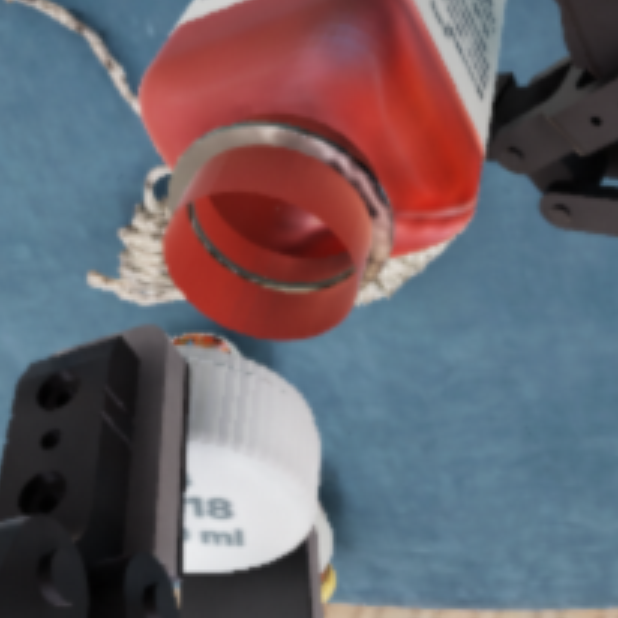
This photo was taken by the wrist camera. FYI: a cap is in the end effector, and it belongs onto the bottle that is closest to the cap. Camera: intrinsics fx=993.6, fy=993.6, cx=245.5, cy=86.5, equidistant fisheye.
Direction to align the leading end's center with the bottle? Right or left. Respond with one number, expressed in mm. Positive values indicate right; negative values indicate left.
0.8

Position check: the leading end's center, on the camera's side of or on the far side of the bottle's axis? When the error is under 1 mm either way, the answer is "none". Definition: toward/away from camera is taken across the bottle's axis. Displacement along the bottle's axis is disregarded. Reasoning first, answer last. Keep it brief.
Leading end at [190, 421], bottle at [277, 222]
Gap along the axis ≈ 42.6 mm
Pushed straight on, it lands at [263, 246]
Its miss has a component of 27.2 px away from the camera
Scale that way ≈ 3.87 px/mm
Offset = 27.2 / 3.87 = 7.0 mm
Answer: far side

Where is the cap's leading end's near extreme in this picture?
[220, 347]

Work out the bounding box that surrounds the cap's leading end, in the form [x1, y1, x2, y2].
[69, 342, 314, 487]

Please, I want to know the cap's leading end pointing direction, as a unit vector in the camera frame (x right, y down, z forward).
[0.08, -0.57, 0.82]

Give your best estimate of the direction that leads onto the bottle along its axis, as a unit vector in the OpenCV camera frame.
[0.28, -0.54, 0.80]

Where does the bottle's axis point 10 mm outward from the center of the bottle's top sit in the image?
[263, 259]
